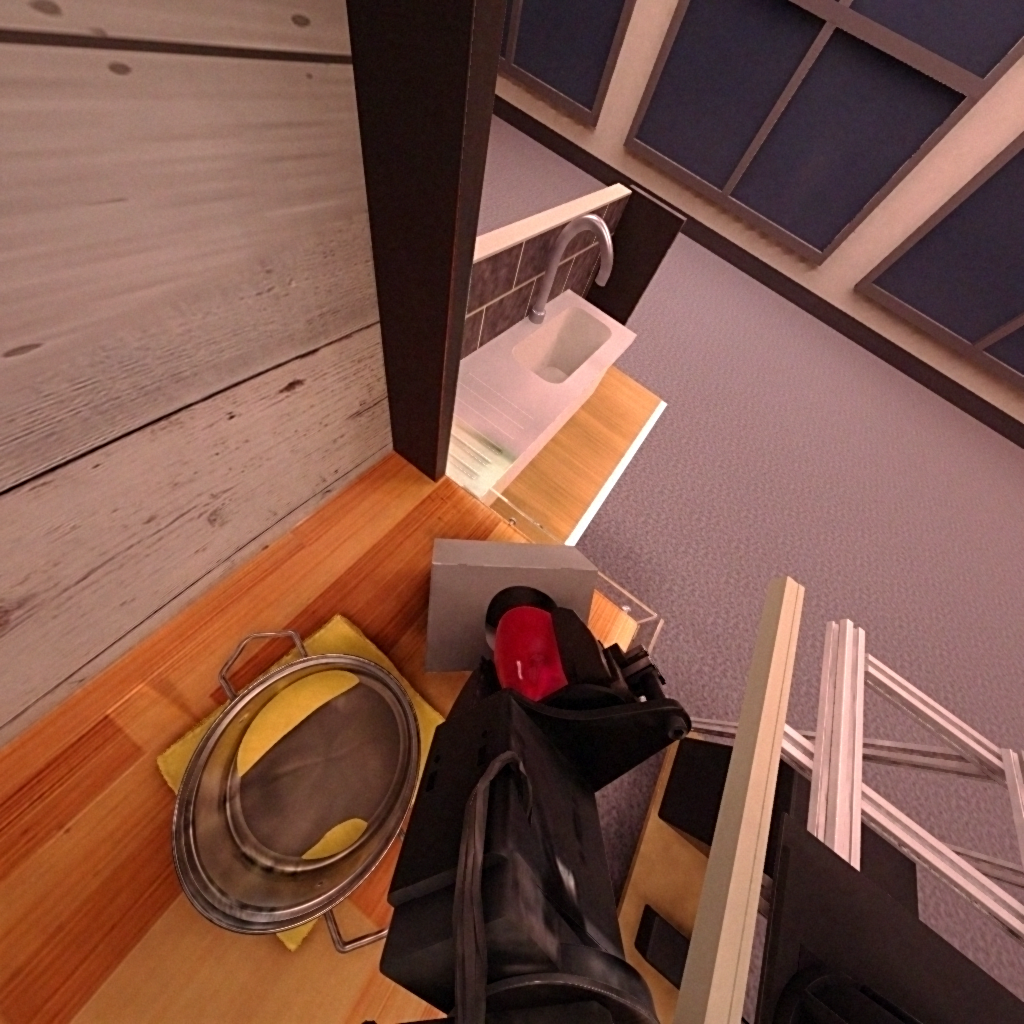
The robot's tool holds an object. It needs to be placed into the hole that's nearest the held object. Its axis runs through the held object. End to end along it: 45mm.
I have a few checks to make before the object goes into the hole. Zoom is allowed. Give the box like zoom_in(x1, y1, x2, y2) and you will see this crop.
zoom_in(450, 580, 620, 750)
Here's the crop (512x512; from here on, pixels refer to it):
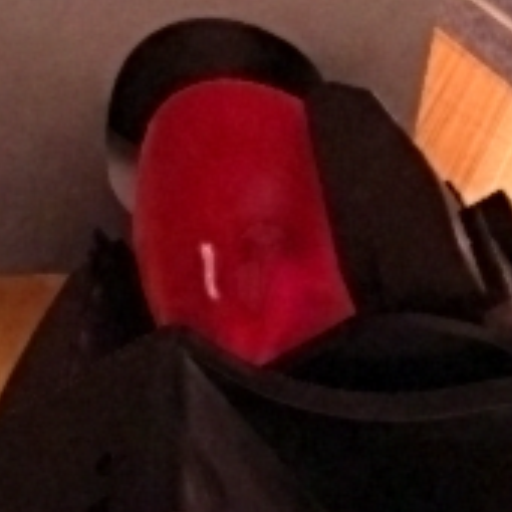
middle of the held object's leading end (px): [244, 185]
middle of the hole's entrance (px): [214, 125]
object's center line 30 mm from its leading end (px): [250, 316]
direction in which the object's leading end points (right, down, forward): [0.03, -0.26, 0.96]
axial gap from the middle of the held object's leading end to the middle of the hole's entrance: 11 mm
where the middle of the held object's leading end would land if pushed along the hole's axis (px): [230, 149]
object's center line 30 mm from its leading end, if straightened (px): [294, 310]
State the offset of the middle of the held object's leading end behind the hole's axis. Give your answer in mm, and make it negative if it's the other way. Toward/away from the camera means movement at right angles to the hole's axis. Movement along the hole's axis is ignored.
6
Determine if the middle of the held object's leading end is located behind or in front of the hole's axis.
behind
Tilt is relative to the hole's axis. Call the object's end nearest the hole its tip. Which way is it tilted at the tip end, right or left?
right
